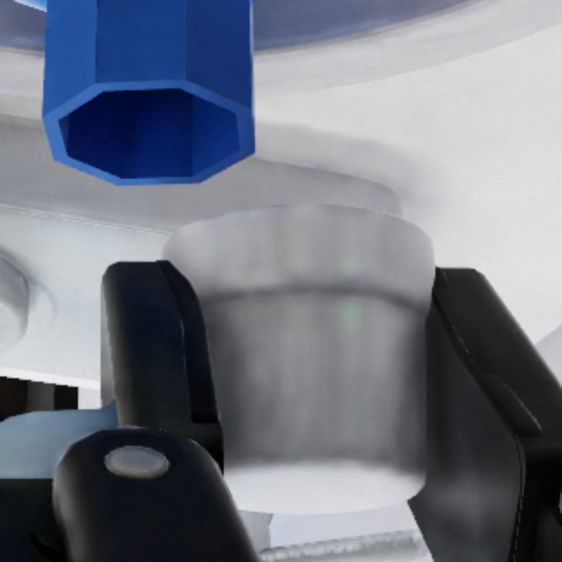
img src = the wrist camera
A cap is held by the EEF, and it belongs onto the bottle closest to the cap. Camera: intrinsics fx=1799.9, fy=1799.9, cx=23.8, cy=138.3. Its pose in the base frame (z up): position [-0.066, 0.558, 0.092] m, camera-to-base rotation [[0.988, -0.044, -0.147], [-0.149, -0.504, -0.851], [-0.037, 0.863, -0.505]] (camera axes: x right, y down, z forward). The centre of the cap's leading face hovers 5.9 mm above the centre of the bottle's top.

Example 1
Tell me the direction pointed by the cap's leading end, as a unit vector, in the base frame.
[0.01, 0.13, -0.99]

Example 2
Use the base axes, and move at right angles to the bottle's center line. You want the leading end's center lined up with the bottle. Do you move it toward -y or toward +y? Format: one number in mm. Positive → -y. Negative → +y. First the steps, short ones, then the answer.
Move to the right ≈ -13.2 mm, along [1.00, -0.04, 0.00]
Move away from the viewer ≈ -11.6 mm, along [-0.04, -1.00, 0.00]
y: -13.2 × -0.04 + -11.6 × -1.0 = 12.1 mm
Answer: -12.1

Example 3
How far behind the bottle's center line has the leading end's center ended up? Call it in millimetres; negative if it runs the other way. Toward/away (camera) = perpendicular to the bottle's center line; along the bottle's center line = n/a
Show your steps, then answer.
Leading end at (296, 249), bottle at (150, 136)
Gap along the axis ≈ 5.9 mm
Pushed straight on, it lands at (293, 194)
Its miss has a component of 60.9 px away from the viewer
Scale that way ≈ 5.26 px/mm
Offset = 60.9 / 5.26 = 11.6 mm
Answer: 11.6

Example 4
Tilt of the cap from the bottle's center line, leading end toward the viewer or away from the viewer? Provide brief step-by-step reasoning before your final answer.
If it were straight, the cap would be seen about 63° from end-on
It's seen about 71° from end-on
Its rear end leans 71 - 63 = 8° away from the viewer, so its leading end points toward the viewer
Answer: toward
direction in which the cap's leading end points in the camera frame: [0.03, -0.92, 0.39]
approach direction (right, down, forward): [0.04, -0.86, 0.50]
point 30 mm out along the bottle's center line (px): (149, 448)
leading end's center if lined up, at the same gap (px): (150, 193)
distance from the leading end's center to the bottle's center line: 17.6 mm
